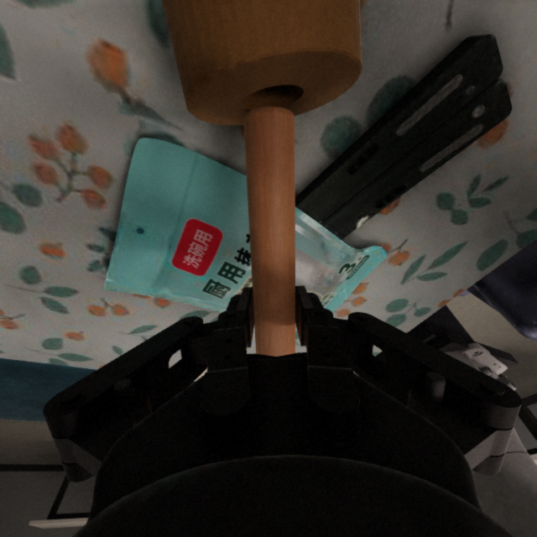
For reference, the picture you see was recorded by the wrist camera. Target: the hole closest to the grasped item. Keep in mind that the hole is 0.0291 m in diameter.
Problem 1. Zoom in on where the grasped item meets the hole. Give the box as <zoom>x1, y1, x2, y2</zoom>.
<zoom>120, 50, 360, 290</zoom>
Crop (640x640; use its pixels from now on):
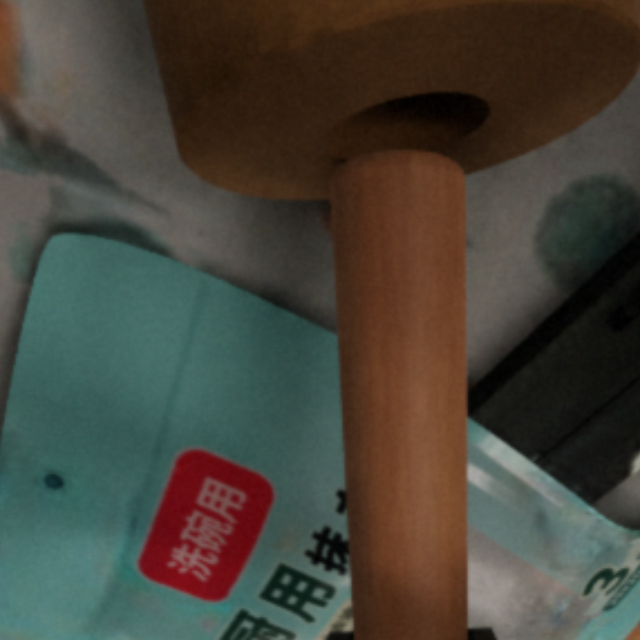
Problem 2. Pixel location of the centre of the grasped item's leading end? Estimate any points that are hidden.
(397, 168)
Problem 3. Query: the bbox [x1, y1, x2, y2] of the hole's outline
[324, 92, 489, 161]
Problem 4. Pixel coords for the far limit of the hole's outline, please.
(409, 156)
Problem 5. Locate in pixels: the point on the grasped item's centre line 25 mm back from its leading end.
(401, 310)
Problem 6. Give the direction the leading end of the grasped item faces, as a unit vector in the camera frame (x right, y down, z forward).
[-0.03, -0.95, -0.30]
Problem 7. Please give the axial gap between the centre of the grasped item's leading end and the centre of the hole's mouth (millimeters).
2.9
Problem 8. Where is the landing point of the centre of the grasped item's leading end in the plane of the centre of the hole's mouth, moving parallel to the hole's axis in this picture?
(394, 151)
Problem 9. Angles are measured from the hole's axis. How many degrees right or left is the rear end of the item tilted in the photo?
8° left.
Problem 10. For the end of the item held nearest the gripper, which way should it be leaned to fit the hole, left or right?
right
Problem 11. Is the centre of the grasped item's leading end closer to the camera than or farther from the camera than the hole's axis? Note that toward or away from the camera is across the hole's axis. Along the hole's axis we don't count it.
farther
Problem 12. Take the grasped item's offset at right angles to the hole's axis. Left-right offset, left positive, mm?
2.6 mm
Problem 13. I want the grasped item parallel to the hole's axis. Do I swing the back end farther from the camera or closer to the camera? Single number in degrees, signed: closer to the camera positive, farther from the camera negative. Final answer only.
-1
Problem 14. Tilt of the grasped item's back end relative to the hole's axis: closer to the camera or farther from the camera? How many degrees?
1 deg closer
